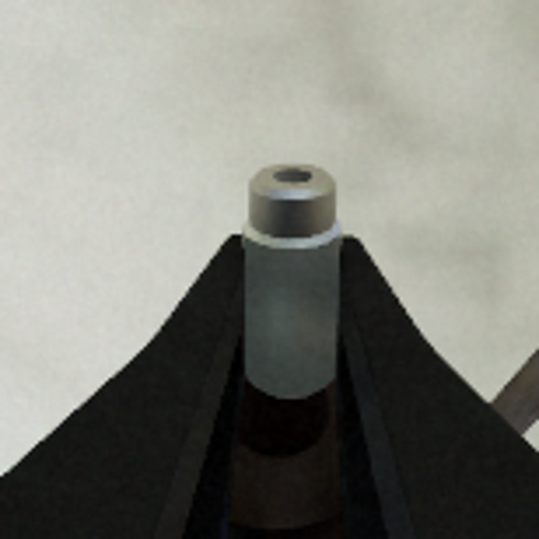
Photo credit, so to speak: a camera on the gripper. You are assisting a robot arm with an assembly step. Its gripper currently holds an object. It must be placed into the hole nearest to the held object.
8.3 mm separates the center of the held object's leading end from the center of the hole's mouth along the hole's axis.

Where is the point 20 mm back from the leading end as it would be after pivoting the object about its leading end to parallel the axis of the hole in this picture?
x=292, y=279
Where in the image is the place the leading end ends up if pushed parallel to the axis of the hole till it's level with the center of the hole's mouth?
x=290, y=411
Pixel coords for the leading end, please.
x=290, y=376
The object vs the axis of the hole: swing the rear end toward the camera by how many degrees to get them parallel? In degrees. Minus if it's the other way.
13
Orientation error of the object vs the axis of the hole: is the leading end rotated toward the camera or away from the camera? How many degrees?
13° toward
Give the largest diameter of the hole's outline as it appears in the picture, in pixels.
102
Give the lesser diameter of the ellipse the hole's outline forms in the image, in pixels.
88
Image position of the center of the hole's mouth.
x=280, y=409
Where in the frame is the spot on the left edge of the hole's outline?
x=228, y=410
